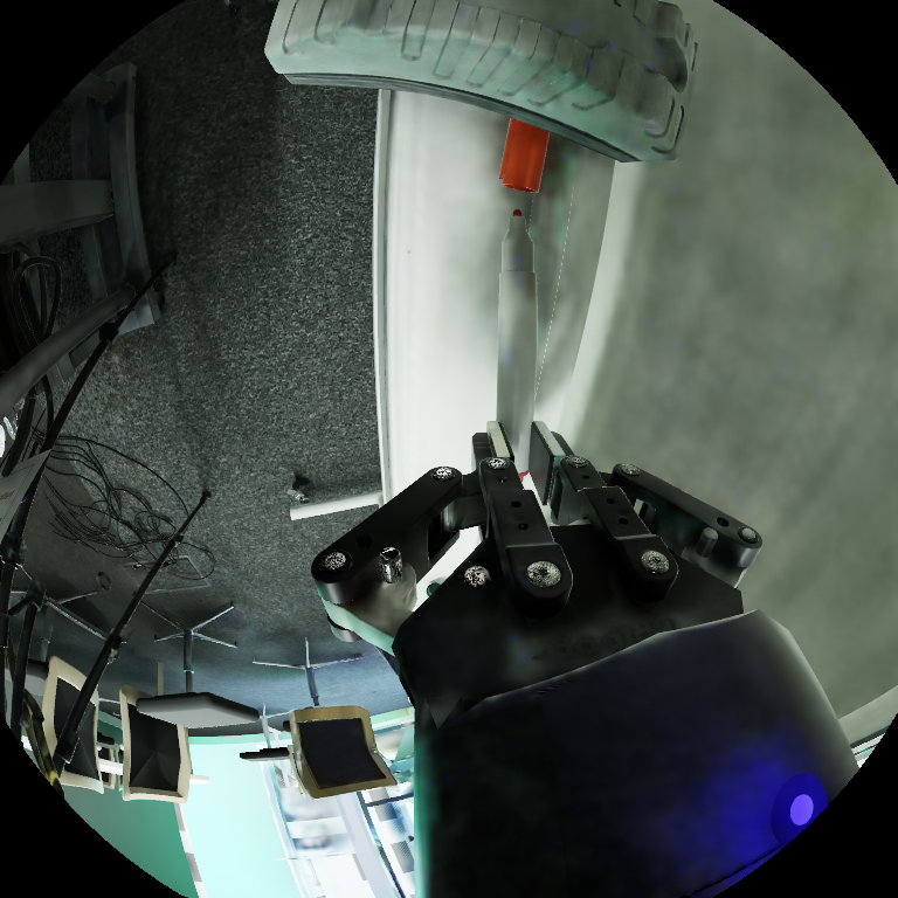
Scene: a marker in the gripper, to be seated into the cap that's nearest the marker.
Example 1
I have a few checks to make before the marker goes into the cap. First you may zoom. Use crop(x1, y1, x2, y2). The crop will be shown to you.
crop(460, 150, 580, 270)
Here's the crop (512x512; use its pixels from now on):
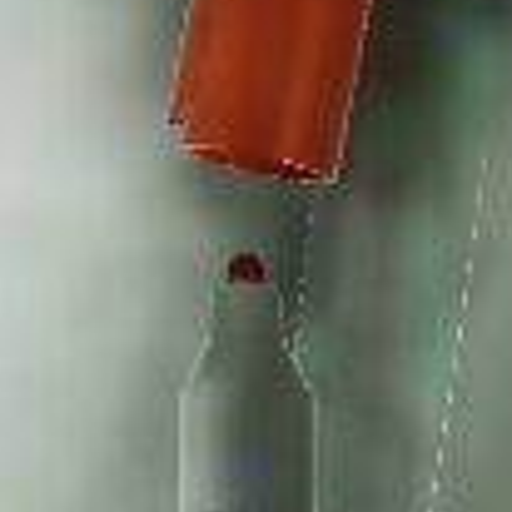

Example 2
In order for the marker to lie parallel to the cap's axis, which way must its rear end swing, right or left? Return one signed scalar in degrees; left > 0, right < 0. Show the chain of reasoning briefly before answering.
Leading end at (245, 256)
20 mm back along its center line: (248, 434)
If it were straight, that would be at (207, 433)
The difference has a component of 39.2 px right
At about 9.76 px/mm, that's 39.2 / 9.76 = 4.0 mm
Its rear end leans asin(4.0 / 20) = 12° that way, so its leading end points left
=> +12

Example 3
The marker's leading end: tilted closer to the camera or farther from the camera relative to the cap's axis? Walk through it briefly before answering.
If it were straight, the marker would be seen about 86° from end-on
It's seen about 70° from end-on
Its rear end leans 86 - 70 = 16° closer to the camera, so its leading end points farther from the camera
=> Farther

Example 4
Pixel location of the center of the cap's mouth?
(258, 164)

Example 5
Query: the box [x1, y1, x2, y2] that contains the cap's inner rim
[190, 147, 325, 181]

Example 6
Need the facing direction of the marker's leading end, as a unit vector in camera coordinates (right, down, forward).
[0.00, -0.95, -0.31]

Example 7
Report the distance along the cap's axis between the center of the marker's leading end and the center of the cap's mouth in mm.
10.3 mm

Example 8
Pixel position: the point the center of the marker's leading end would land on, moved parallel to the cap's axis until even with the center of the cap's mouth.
(264, 165)

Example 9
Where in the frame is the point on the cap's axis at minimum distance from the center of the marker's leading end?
(239, 255)

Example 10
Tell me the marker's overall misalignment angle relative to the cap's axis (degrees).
20°
